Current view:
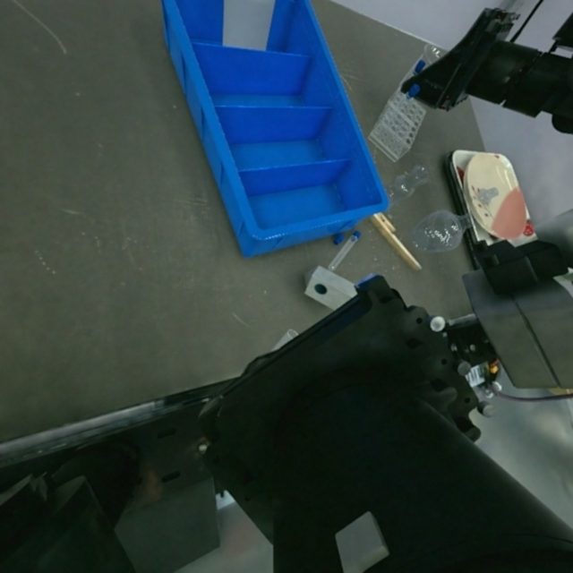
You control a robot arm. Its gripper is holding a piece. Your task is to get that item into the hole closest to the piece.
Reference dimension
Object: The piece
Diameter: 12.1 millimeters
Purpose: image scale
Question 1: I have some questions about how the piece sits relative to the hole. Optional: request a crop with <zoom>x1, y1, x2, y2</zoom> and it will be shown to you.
<zoom>260, 260, 360, 360</zoom>
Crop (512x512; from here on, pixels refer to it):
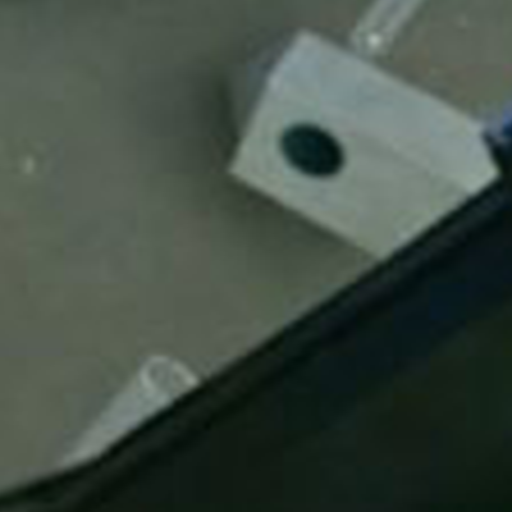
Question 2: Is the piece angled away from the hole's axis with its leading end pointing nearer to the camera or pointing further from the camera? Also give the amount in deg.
Can't tell exactly from this view: somewhere between 7 deg nearer and 22 deg further. I'd look again from closer, or from another side.
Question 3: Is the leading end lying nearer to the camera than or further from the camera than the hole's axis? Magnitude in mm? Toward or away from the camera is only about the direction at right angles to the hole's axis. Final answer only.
0.6 mm nearer
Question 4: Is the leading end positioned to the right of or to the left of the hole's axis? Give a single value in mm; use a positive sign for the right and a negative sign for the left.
0.4
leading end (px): (170, 382)
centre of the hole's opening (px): (312, 151)
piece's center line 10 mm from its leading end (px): (142, 415)
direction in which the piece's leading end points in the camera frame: [0.55, -0.47, 0.69]
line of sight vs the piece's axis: 54 deg
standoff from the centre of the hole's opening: 78.2 mm
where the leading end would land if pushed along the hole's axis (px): (314, 150)
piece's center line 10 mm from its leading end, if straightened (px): (146, 420)
